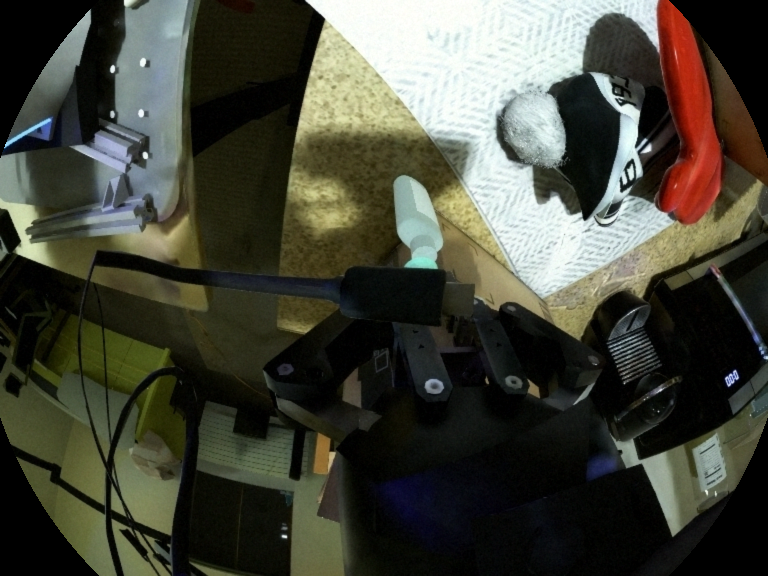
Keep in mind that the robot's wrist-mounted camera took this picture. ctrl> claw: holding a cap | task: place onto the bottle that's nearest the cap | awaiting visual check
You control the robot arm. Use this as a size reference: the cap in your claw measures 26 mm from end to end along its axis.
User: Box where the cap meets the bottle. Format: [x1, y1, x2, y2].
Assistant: [370, 190, 470, 290]
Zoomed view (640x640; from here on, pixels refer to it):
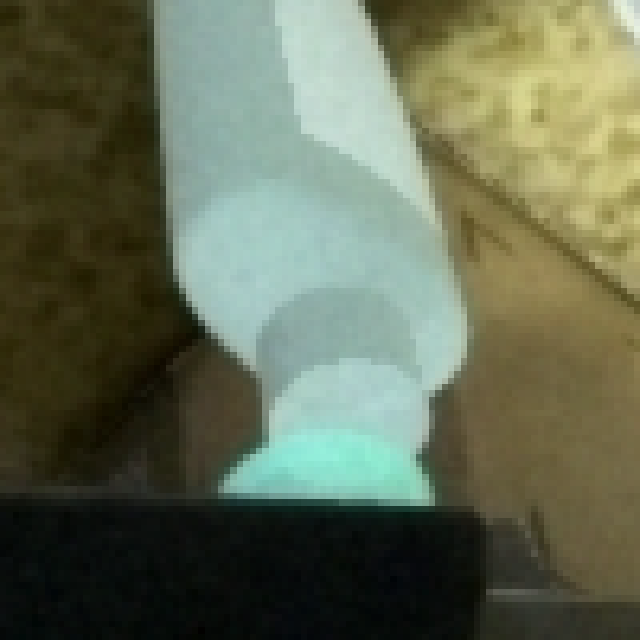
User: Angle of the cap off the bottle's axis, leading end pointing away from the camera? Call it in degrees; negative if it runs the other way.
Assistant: -1
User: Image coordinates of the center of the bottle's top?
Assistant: [349, 425]
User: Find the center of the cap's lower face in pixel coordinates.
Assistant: [322, 513]
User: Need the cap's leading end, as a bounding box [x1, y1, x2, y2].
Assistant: [212, 428, 432, 590]
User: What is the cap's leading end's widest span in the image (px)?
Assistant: 222 px
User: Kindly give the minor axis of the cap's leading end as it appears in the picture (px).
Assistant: 159 px
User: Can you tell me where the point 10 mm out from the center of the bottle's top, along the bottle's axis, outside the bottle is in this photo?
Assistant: [360, 488]
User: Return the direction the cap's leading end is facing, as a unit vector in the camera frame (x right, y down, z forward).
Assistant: [-0.02, -0.73, 0.68]
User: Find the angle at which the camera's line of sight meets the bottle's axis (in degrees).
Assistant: 41°
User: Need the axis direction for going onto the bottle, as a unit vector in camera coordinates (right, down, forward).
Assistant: [-0.01, -0.72, 0.69]
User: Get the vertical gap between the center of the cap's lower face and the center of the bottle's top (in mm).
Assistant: 12.7 mm
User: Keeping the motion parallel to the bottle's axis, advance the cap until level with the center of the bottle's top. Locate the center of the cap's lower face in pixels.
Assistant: [309, 431]
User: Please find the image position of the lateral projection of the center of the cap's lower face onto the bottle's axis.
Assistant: [364, 506]
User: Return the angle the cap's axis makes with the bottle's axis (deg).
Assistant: 1°
